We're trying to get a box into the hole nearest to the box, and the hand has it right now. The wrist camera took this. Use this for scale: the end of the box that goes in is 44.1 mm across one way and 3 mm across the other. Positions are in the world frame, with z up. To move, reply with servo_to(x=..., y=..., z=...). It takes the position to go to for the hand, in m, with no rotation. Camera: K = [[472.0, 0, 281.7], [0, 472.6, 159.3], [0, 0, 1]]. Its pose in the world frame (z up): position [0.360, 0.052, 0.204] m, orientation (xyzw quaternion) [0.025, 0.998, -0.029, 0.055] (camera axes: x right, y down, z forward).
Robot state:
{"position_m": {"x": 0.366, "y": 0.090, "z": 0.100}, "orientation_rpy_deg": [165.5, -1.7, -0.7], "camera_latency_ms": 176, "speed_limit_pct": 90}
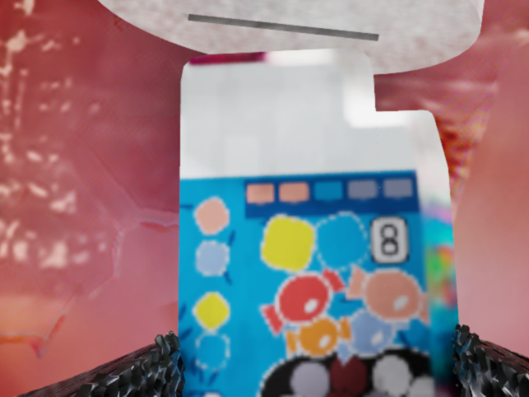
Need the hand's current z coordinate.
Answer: 0.100 m
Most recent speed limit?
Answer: 90%
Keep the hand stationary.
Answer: servo_to(x=0.366, y=0.090, z=0.100)
